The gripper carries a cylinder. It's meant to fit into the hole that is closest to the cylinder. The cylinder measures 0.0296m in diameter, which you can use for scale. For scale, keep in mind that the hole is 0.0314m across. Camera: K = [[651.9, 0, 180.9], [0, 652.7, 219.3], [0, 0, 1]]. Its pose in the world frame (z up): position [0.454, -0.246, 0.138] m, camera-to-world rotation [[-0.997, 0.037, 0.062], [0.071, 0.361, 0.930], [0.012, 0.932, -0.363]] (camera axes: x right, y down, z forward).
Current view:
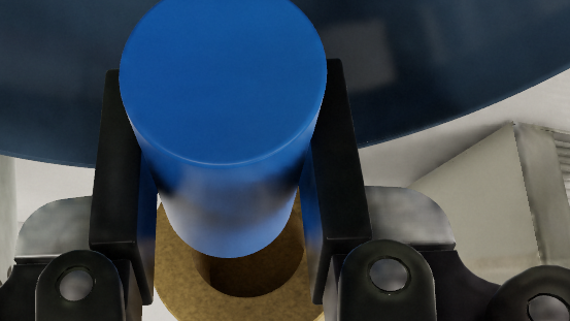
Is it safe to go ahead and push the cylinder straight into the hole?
Not yet. Tilt the cylinder's tail end 6 degrees to the left and 8 degrees further from the camera, pivoting on its leading end. Then guide it straight in.
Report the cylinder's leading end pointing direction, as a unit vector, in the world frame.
[-0.02, 0.99, -0.10]
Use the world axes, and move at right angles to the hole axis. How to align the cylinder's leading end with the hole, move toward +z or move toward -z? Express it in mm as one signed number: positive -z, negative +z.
0
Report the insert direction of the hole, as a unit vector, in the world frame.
[-0.15, 0.99, 0.00]
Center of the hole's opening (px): (246, 241)
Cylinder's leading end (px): (228, 195)
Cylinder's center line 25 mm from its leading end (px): (225, 157)
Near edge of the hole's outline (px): (267, 293)
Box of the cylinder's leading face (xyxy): [164, 136, 292, 258]
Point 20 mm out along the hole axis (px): (236, 215)
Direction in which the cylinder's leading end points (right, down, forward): [0.09, 0.26, 0.96]
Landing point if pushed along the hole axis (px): (246, 240)
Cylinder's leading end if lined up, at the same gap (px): (228, 197)
